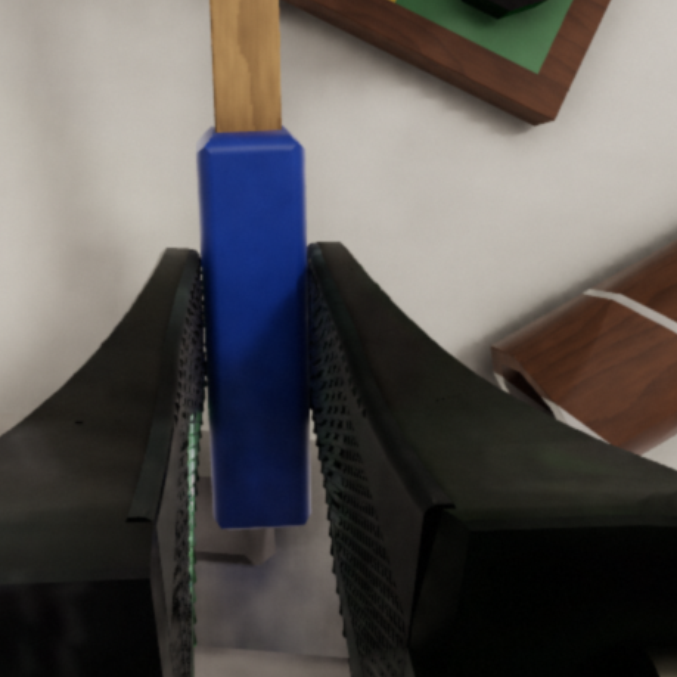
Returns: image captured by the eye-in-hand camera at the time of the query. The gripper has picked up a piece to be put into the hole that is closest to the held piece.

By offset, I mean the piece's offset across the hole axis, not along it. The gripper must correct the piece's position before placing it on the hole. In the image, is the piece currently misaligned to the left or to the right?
To the right
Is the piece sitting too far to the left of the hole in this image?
No
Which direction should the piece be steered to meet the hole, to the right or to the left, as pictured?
It should be steered to the left.
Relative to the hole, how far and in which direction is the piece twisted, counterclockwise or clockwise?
It's twisted 2° counterclockwise.
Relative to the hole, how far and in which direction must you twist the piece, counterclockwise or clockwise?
Twist it 2° clockwise.
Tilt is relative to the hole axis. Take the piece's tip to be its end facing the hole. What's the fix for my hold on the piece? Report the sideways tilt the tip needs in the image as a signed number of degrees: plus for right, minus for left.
-10°
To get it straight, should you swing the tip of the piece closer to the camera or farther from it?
farther
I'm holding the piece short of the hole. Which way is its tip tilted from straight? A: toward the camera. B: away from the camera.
A
